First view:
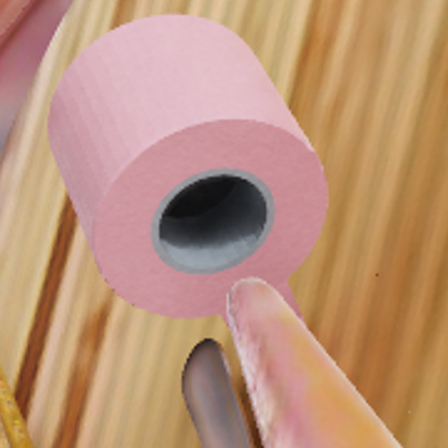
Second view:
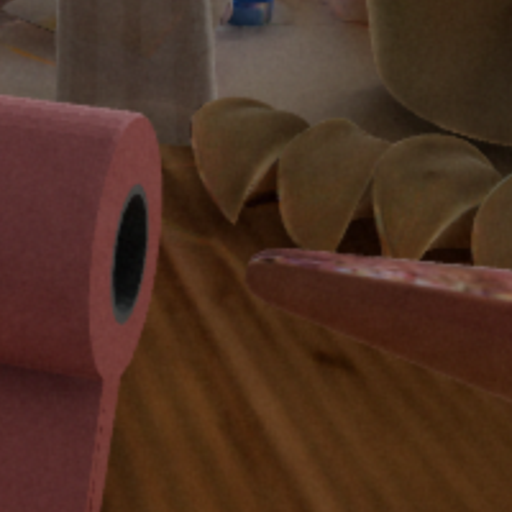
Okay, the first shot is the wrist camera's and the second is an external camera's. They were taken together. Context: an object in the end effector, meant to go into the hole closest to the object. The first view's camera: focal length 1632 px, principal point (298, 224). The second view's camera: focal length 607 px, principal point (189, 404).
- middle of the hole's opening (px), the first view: (213, 222)
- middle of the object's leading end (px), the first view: (243, 287)
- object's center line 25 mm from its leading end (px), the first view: (313, 425)
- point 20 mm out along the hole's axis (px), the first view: (258, 312)
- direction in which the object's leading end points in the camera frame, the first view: [-0.35, -0.62, 0.70]
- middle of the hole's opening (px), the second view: (131, 256)
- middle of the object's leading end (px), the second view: (247, 270)
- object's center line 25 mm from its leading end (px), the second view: (446, 318)
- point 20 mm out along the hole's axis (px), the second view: (285, 280)
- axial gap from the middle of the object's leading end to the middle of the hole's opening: 15.1 mm
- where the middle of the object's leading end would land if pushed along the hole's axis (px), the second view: (131, 251)
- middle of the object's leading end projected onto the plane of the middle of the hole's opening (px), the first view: (210, 220)

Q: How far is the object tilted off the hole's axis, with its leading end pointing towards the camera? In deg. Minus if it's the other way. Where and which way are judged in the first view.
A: 4.7

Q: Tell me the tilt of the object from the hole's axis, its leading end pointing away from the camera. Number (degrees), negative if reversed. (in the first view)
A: -4.7

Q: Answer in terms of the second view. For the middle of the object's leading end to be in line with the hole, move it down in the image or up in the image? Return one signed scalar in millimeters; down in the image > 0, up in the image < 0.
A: 0.6

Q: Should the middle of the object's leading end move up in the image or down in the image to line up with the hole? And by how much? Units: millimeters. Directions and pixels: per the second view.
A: down, 0.6 mm
